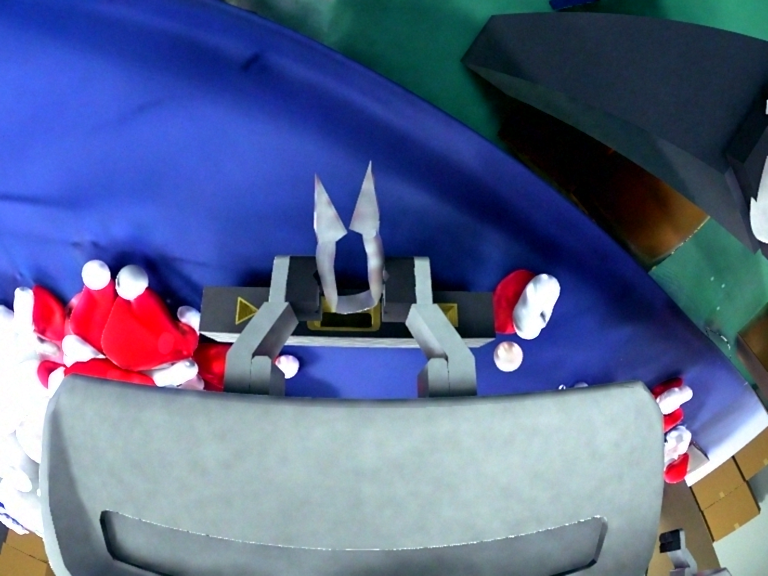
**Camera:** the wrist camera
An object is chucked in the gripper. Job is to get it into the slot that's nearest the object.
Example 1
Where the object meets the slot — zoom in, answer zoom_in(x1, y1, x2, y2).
zoom_in(290, 220, 430, 360)
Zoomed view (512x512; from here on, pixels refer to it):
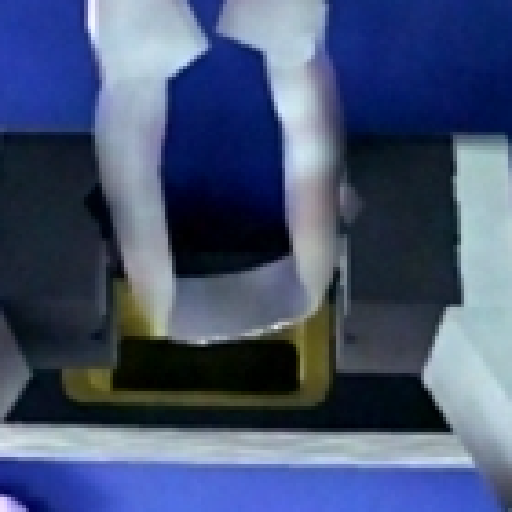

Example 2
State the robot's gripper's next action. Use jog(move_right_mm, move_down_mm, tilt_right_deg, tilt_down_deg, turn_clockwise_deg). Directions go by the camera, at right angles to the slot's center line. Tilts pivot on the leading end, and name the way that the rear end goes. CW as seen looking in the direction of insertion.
jog(-4.8, 4.0, 0, 1, 11)

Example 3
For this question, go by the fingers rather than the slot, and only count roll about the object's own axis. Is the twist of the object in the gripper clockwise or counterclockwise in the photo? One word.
counterclockwise

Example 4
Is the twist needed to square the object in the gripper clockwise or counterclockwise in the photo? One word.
clockwise
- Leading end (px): (235, 307)
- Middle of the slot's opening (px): (196, 342)
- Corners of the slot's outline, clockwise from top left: (92, 290), (304, 295), (303, 394), (86, 389)
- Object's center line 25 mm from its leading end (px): (230, 242)
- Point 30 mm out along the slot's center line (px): (181, 273)
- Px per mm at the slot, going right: 8.2
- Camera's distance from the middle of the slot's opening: 16.3 cm
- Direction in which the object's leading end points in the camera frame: [-0.05, 0.31, 0.95]

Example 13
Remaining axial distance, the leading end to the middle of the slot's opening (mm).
Hard to tell when looking along the axis: about 0 to 6 mm. A side view would settle it.
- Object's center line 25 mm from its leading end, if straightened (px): (230, 245)
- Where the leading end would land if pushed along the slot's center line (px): (236, 311)
